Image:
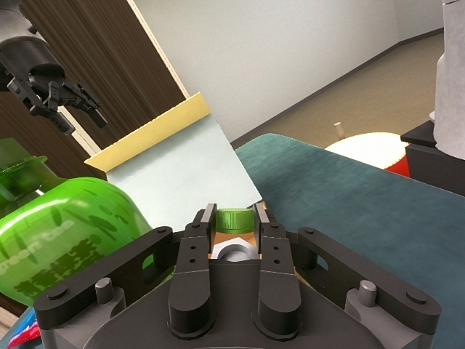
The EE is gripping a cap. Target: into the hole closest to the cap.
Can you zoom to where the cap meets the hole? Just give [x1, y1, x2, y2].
[170, 200, 300, 330]
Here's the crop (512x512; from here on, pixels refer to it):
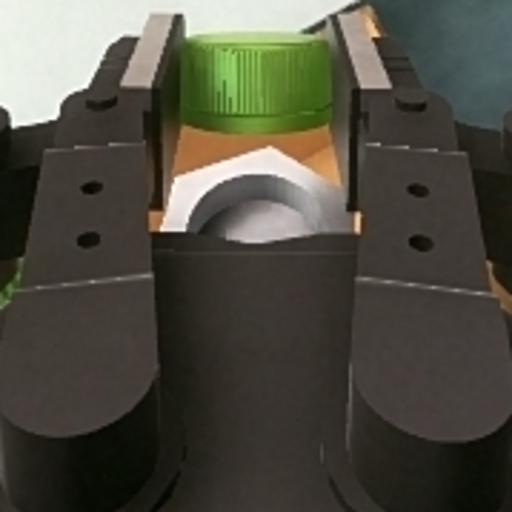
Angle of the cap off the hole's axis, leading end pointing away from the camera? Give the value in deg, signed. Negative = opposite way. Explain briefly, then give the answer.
If it were straight, the cap would be seen about 44° from end-on
It's seen about 79° from end-on
Its tail end leans 79 - 44 = 35° farther from the camera, so its leading end points closer to the camera
=> -35
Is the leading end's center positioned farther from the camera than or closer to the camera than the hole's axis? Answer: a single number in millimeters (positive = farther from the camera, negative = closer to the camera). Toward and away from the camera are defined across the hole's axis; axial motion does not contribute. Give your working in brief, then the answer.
Leading end at (255, 118), hole at (257, 231)
Gap along the axis ≈ 32.0 mm
Pushed straight in, it lands at (257, 223)
Its miss has a component of 7.8 px farther from the camera
Scale that way ≈ 4.01 px/mm
Offset = 7.8 / 4.01 = 1.9 mm
=> 1.9
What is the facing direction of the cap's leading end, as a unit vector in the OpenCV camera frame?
[0.00, 1.00, -0.09]
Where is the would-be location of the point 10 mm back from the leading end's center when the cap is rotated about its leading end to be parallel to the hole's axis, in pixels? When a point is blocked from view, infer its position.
(254, 80)
